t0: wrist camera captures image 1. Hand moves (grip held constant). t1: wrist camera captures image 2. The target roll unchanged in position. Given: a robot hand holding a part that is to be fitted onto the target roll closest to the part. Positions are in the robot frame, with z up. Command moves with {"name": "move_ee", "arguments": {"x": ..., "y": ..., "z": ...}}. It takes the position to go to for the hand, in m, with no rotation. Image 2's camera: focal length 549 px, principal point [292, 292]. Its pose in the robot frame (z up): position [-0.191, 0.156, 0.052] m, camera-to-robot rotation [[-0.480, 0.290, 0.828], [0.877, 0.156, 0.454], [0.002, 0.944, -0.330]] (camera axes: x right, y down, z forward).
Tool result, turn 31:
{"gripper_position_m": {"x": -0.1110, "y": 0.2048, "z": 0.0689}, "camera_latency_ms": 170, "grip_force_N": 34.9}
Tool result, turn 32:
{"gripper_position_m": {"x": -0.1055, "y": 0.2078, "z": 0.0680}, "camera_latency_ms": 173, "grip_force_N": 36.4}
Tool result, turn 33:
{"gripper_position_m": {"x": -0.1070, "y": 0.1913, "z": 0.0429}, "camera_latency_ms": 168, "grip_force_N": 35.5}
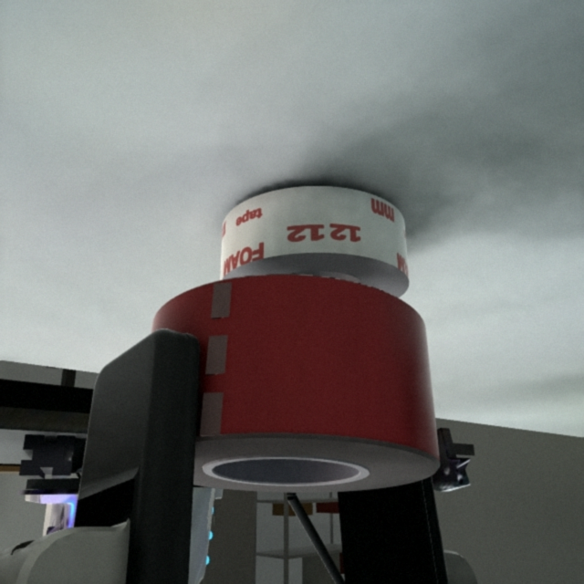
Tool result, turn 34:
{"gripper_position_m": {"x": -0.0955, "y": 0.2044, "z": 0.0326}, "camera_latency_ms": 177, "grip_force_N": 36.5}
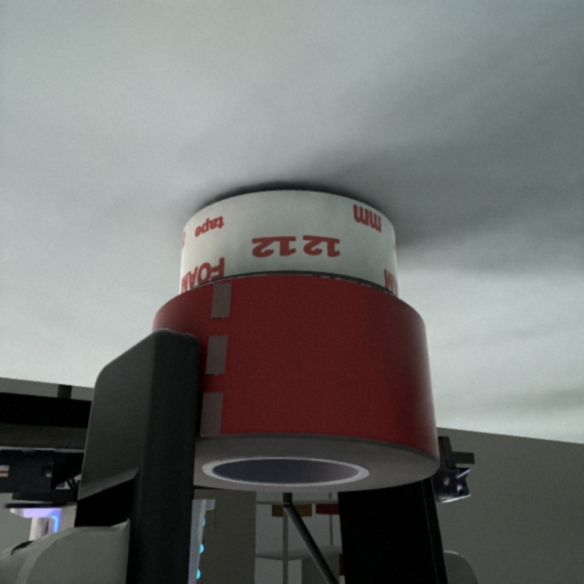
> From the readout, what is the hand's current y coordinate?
0.2044
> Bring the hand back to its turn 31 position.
{"name": "move_ee", "arguments": {"x": -0.1110, "y": 0.2048, "z": 0.0689}}
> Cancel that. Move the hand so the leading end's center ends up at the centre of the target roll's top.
{"name": "move_ee", "arguments": {"x": -0.0908, "y": 0.2071, "z": 0.0252}}
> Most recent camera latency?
177 ms
